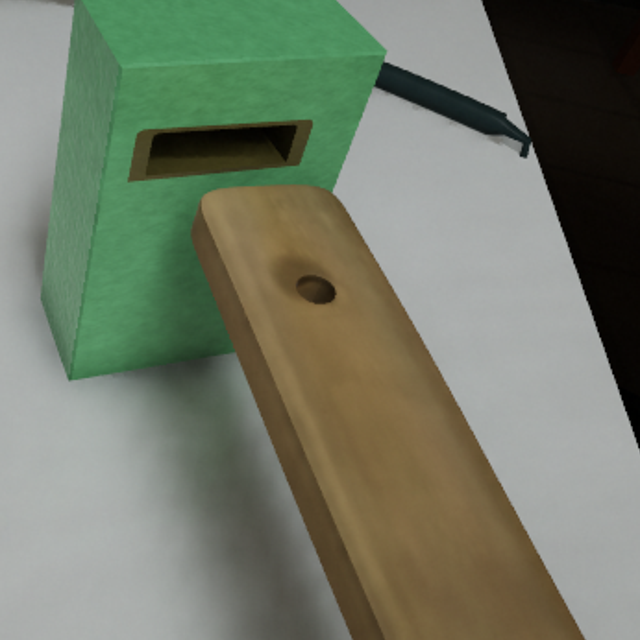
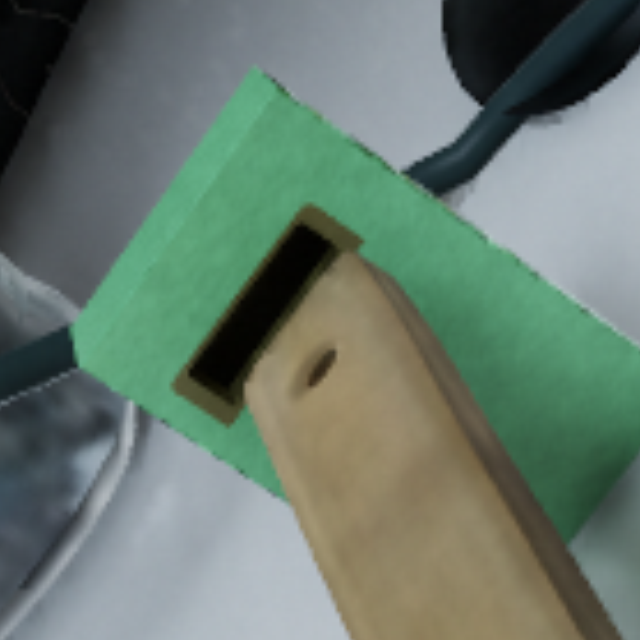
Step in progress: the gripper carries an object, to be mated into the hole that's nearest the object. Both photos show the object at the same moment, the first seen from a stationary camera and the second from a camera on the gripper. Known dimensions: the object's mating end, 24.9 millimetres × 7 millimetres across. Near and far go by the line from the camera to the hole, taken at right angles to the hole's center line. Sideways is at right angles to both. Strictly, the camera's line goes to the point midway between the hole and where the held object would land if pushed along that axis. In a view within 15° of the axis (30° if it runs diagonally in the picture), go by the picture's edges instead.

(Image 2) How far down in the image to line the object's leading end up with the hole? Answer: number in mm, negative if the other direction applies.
0.4

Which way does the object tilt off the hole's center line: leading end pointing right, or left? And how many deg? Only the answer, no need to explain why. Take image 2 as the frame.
1° left

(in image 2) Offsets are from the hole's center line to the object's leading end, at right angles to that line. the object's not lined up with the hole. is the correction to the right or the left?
to the left

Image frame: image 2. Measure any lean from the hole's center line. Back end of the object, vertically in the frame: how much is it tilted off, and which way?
6°, down

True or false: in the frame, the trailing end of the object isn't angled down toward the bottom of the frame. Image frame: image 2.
False
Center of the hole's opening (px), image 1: [223, 148]
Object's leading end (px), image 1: [257, 197]
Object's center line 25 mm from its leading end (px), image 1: [315, 318]
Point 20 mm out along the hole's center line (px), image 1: [275, 227]
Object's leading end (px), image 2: [310, 325]
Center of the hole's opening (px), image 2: [266, 314]
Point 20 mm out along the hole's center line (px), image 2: [286, 348]
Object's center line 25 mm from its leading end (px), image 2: [344, 390]
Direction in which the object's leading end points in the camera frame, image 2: [-0.15, -0.41, 0.90]
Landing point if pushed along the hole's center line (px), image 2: [300, 310]
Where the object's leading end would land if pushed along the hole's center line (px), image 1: [235, 164]
